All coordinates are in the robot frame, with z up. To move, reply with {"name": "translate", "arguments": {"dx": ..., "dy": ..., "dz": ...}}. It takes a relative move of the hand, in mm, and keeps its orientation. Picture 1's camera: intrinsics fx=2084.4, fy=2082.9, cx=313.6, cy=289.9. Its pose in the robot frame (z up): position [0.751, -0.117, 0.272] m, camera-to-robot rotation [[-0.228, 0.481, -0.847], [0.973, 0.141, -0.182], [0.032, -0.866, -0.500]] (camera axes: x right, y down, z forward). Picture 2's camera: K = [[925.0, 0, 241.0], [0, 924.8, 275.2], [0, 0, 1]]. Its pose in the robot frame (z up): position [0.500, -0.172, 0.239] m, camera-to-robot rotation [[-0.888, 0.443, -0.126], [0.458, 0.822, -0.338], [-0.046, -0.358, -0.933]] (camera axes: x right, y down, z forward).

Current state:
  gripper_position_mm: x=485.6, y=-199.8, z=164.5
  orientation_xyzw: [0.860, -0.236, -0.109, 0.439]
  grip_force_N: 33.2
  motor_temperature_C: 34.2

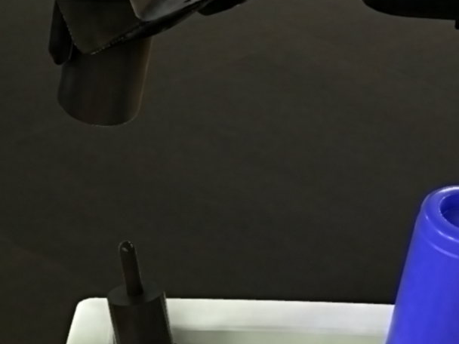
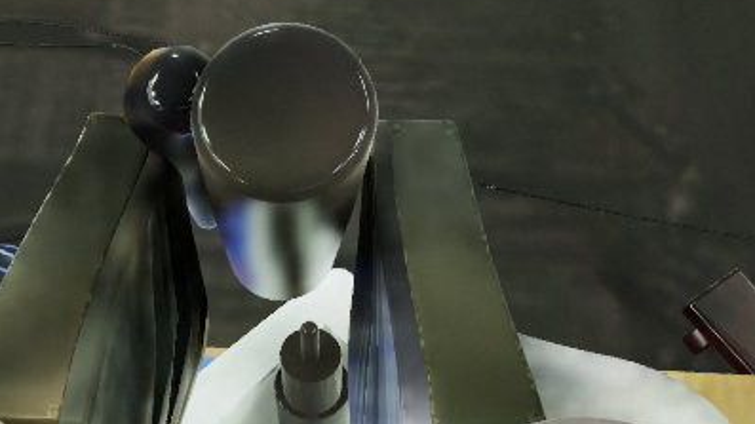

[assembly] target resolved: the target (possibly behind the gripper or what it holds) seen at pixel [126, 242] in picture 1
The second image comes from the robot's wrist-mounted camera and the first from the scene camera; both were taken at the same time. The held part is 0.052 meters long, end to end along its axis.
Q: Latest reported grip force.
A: 33.2 N

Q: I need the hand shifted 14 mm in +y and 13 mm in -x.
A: {"name": "translate", "arguments": {"dx": -13.0, "dy": 14.0, "dz": 0.0}}
